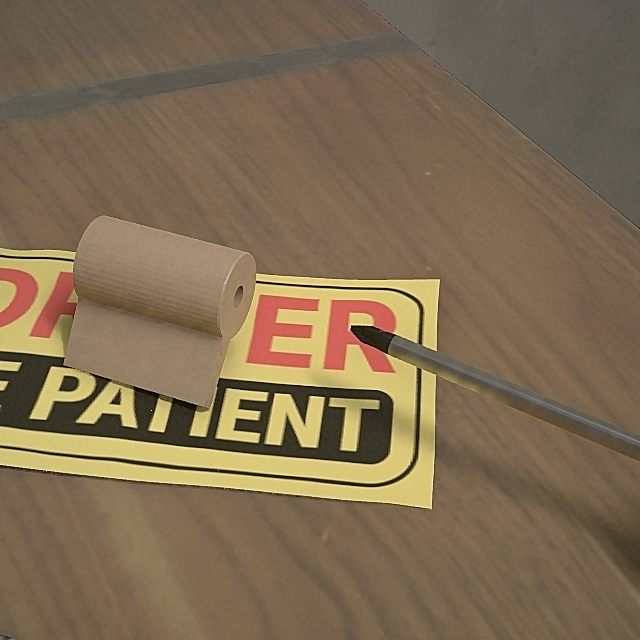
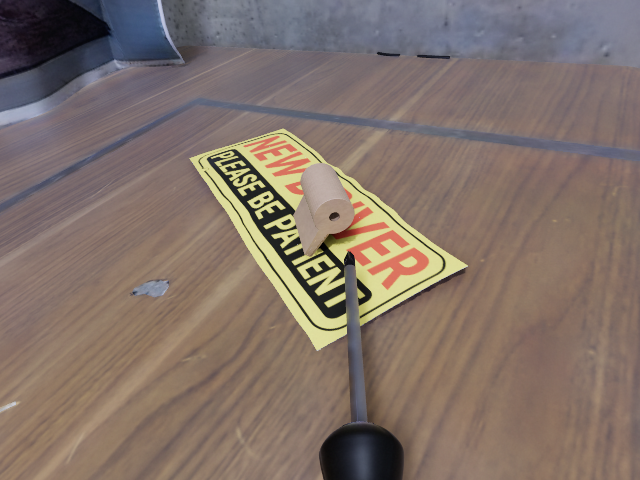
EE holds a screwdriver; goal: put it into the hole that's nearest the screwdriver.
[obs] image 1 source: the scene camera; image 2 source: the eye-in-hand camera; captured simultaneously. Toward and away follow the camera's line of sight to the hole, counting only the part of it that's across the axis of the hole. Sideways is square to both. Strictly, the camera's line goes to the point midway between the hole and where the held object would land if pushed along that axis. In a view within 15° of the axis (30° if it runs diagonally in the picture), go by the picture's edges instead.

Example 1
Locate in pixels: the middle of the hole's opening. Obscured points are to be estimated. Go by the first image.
(238, 296)

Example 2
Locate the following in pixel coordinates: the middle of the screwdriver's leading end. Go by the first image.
(351, 327)

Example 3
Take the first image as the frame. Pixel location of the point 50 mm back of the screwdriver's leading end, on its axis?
(510, 394)

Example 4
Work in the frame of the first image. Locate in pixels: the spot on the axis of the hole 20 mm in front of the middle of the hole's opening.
(302, 314)

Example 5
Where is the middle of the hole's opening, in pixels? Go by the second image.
(334, 216)

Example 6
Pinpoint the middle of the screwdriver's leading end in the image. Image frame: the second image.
(348, 251)

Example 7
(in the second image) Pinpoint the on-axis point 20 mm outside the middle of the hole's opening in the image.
(342, 236)

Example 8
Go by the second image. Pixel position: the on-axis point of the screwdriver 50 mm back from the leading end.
(352, 322)

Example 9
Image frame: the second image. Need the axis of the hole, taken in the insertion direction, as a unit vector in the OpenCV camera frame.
[-0.21, -0.59, 0.78]

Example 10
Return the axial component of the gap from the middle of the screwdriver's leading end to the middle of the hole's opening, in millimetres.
34.7 mm

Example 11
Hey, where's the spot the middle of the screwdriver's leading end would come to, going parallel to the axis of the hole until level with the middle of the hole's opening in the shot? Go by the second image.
(334, 216)

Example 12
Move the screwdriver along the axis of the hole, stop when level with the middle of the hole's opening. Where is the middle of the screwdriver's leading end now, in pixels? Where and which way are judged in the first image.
(238, 296)

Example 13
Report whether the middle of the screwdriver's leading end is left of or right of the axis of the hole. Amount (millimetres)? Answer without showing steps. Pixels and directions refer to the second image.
Left, 0.2 mm

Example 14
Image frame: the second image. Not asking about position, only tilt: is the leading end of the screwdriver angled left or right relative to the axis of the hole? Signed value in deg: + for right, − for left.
+12

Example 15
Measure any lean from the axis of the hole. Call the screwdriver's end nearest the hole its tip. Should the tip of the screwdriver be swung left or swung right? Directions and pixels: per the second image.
It should be swung left.

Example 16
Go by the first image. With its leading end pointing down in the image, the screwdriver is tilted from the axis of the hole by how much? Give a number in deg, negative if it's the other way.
-7

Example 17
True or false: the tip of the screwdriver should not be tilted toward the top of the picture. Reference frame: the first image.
True

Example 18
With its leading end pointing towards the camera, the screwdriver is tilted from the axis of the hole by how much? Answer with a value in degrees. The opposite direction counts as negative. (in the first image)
-11

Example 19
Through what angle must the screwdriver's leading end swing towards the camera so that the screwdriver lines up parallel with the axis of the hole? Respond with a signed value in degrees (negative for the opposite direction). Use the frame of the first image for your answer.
+11
